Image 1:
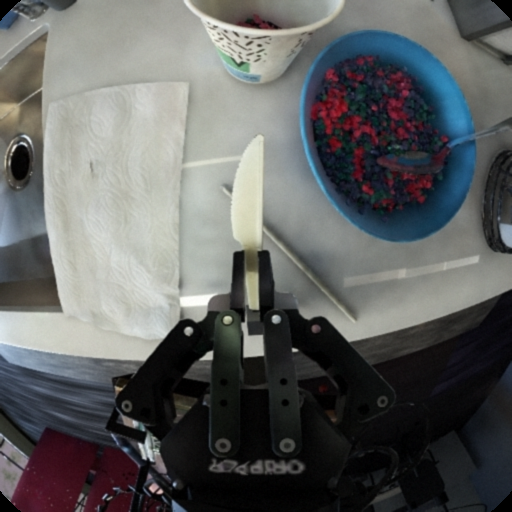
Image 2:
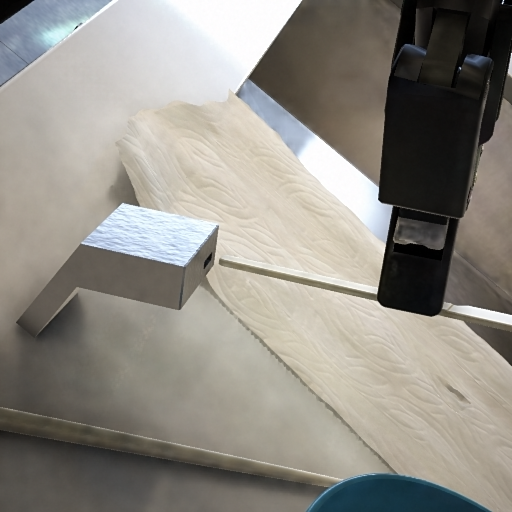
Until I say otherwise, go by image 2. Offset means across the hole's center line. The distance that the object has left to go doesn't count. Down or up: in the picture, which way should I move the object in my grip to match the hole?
down
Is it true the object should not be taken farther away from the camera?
Yes
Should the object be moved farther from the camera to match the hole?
No
